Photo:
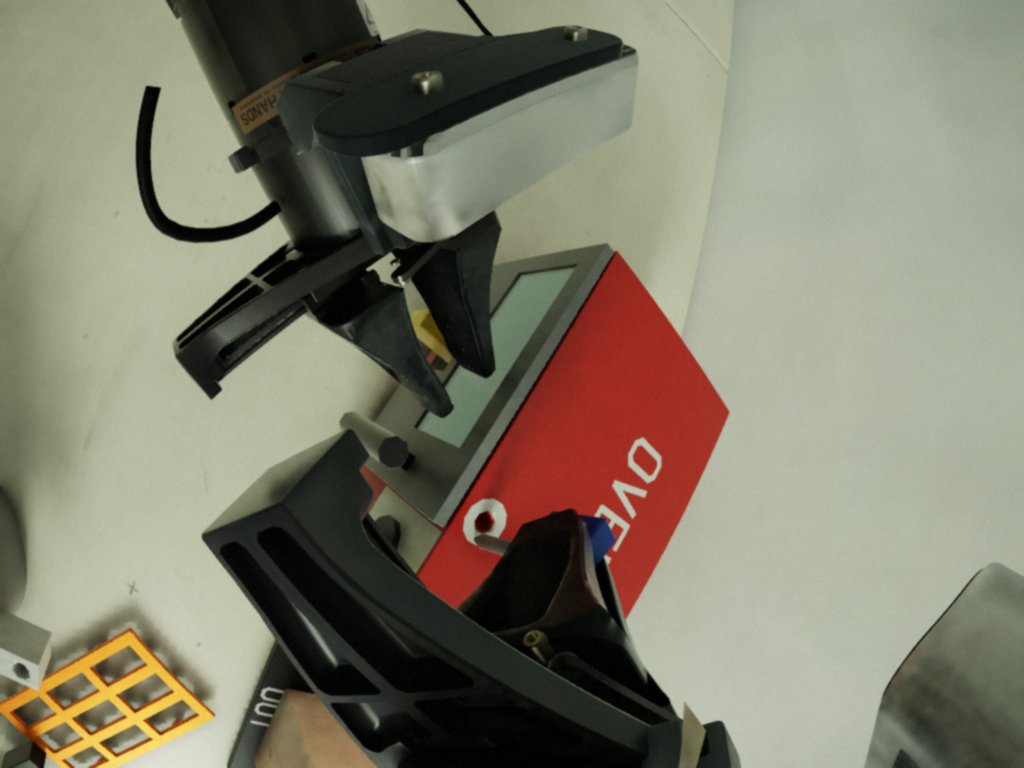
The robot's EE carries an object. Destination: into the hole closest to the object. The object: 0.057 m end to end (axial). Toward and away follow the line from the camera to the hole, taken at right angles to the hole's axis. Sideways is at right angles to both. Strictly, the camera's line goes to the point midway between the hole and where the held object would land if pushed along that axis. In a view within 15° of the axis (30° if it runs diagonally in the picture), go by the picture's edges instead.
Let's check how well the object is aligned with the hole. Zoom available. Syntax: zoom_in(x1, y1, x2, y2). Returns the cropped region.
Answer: zoom_in(430, 490, 530, 590)
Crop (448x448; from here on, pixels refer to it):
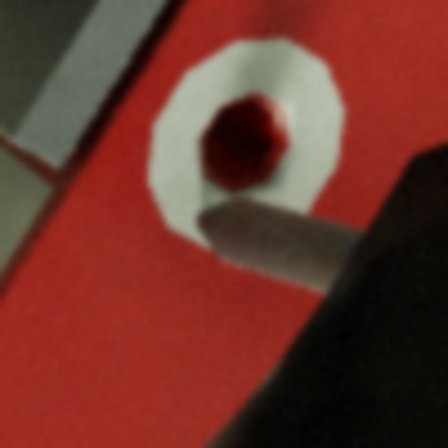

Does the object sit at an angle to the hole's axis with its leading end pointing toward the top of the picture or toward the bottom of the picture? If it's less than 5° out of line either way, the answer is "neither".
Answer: down

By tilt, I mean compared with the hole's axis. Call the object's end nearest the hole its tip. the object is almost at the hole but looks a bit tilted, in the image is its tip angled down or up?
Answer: its tip is angled down.

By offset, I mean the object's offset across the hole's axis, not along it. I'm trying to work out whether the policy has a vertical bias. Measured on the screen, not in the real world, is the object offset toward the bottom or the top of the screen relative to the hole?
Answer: Bottom

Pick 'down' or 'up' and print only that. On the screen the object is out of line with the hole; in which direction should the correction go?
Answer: up
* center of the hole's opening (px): (248, 145)
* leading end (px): (204, 220)
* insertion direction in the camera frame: [-0.56, -0.10, 0.82]
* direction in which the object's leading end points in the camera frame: [-0.63, 0.09, 0.78]
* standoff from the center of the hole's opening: 1.0 mm
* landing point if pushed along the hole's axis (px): (198, 215)
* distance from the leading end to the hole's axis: 7.8 mm
